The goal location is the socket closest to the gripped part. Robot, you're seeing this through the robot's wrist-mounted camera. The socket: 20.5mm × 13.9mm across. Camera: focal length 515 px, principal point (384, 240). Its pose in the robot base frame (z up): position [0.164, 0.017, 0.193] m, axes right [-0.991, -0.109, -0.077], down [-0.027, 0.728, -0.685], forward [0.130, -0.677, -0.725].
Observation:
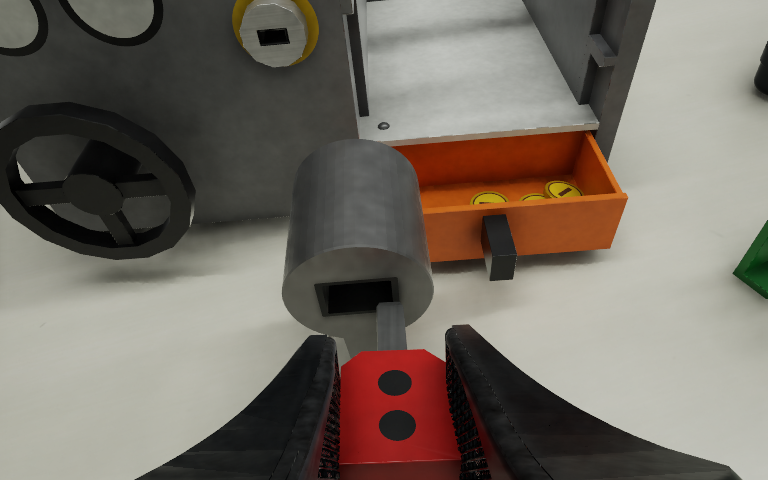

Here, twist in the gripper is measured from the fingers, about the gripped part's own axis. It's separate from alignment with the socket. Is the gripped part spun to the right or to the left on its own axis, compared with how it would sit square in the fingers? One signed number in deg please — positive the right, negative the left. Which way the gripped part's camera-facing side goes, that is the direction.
2

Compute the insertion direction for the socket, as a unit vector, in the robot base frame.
[0.16, -0.99, 0.00]

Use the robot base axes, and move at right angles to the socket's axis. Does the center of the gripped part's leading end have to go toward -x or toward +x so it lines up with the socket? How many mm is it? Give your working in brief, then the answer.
Move to the right ≈ -9.2 mm, along [-0.99, -0.16, -0.06]
Move away from the viewer ≈ -1.5 mm, along [0.06, 0.01, -1.00]
x: -9.2 × -0.99 + -1.5 × 0.06 = 9.0 mm
So: +x, 9.0 mm

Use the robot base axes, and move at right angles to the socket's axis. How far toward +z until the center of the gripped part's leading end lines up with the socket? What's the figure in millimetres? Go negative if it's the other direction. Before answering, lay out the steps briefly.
Move to the right ≈ -9.2 mm, along [-0.99, -0.16, -0.06]
Move away from the viewer ≈ -1.5 mm, along [0.06, 0.01, -1.00]
z: -9.2 × -0.06 + -1.5 × -1.0 = 2.1 mm
So: 2.1

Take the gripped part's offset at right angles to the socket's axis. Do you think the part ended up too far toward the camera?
No

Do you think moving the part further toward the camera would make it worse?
No

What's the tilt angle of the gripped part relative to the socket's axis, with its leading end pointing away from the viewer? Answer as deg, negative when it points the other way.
15

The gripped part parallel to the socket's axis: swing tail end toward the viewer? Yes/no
No

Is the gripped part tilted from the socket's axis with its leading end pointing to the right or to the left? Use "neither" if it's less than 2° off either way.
neither

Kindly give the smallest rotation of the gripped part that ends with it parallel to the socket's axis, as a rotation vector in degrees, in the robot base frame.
[-14, -2, 0]

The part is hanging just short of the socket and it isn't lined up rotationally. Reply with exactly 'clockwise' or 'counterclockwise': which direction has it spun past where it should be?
clockwise

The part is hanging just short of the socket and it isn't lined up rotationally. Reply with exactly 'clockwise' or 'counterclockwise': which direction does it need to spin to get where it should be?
counterclockwise

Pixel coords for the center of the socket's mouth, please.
(358, 297)

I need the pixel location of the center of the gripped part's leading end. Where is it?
(389, 303)

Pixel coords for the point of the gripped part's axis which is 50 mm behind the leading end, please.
(397, 446)

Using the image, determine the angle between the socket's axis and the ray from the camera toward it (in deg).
53°

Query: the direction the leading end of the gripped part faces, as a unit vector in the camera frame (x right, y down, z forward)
[-0.03, -0.53, 0.85]

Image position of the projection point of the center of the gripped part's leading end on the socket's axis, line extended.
(358, 301)
